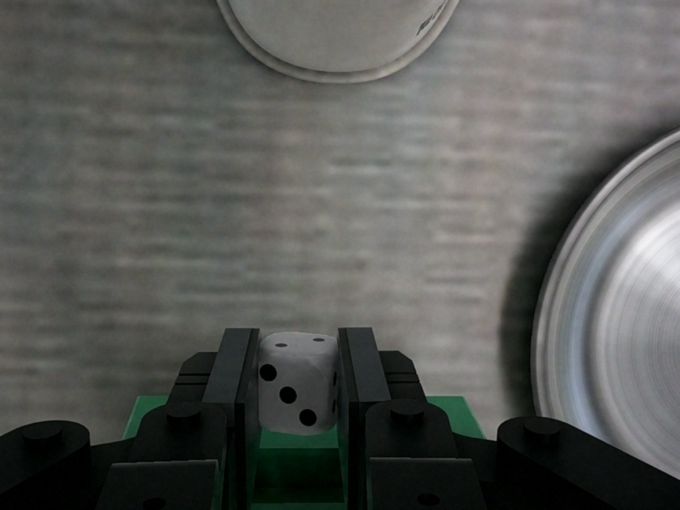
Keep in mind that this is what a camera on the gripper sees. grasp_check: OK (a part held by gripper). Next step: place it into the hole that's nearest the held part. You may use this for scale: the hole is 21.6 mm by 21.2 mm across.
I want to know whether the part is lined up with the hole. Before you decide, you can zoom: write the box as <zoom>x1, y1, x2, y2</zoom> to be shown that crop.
<zoom>200, 260, 450, 510</zoom>
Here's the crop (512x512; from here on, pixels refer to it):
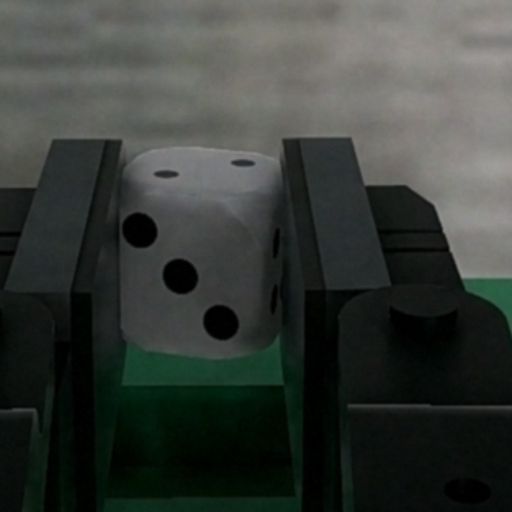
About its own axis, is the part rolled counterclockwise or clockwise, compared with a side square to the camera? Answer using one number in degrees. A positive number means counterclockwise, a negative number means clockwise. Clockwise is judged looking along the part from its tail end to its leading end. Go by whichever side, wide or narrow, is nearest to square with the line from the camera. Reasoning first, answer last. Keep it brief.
Across its leading end, its midline runs from (122, 318) to (281, 337)
Square to the camera, that would run from (118, 326) to (283, 329)
So it's rolled about 15° clockwise
Answer: -15
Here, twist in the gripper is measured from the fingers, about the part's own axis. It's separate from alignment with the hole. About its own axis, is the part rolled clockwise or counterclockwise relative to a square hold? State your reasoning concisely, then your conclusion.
Across its leading end, its midline runs from (122, 318) to (281, 337)
Square in the fingers, that would run from (118, 326) to (283, 329)
So it's rolled about 15° clockwise
Answer: Clockwise
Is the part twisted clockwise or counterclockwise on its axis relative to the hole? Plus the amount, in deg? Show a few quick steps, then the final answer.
Across its leading end, its midline runs from (122, 318) to (281, 337)
Matched to the hole, that would run from (118, 327) to (282, 328)
So it's rolled about 18° clockwise
Answer: Clockwise, 18°
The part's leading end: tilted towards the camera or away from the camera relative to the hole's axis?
Towards
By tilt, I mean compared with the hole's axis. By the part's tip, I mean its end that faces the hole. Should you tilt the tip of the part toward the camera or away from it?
away
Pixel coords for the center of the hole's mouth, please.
(201, 437)
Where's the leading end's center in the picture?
(200, 328)
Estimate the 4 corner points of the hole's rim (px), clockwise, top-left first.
(95, 385), (300, 384), (320, 496), (88, 498)
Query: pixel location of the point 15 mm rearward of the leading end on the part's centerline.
(205, 178)
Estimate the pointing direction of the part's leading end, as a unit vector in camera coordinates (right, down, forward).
[-0.04, 0.98, 0.18]
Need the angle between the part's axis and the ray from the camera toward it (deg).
68°
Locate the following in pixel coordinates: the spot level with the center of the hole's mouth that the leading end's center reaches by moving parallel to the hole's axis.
(197, 440)
